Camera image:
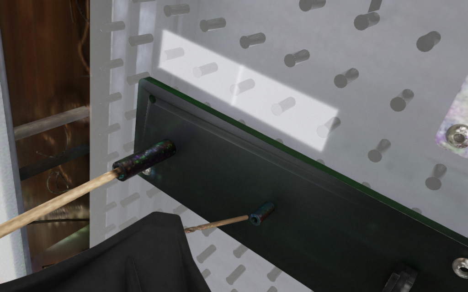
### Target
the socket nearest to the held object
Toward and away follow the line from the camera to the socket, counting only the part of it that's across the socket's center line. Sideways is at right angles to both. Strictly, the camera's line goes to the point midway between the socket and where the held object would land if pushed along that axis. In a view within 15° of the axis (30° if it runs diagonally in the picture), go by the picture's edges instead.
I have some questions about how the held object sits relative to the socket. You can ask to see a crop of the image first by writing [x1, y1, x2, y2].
[180, 170, 280, 270]
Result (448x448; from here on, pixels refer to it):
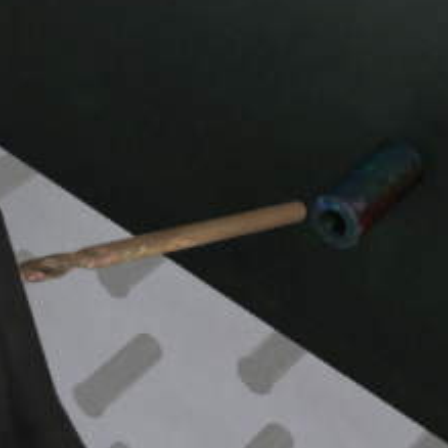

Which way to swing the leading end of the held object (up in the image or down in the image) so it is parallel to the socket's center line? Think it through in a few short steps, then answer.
Leading end at [299, 210]
30 mm back along its center line: [87, 259]
If it were straight, that would be at [132, 355]
The difference has a component of 101.9 px up in the image
At about 10.25 px/mm, that's 101.9 / 10.25 = 9.9 mm
Its back end leans asin(9.9 / 30) = 19° that way, so its leading end points down in the image
=> Up

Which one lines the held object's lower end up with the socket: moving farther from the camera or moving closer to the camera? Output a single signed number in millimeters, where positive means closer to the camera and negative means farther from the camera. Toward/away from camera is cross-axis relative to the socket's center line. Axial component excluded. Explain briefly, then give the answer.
Leading end at [299, 210], socket at [333, 223]
Gap along the axis ≈ 1.8 mm
Pushed straight in, it lands at [308, 203]
Its miss has a component of 6.0 px farther from the camera
Scale that way ≈ 6.36 px/mm
Offset = 6.0 / 6.36 = 0.9 mm
=> +0.9

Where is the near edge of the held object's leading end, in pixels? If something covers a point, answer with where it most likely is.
[305, 205]

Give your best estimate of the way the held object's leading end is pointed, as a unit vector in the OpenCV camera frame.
[0.72, -0.04, 0.69]

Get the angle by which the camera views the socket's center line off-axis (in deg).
45°
